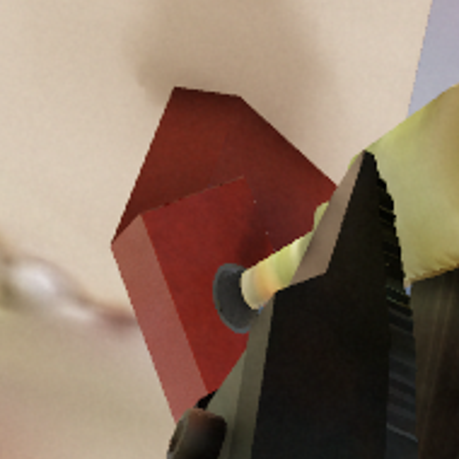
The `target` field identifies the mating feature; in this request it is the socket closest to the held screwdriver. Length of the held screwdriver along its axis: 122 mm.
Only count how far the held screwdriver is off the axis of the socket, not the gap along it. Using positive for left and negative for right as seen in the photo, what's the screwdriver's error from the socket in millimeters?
-1.9 mm
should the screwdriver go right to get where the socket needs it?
no
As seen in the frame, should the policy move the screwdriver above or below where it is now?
Below
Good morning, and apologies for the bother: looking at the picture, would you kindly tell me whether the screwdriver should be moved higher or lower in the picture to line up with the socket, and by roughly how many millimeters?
Lower, by 1.1 mm
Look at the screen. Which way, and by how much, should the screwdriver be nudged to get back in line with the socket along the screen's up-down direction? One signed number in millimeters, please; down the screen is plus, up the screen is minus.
+1.1 mm
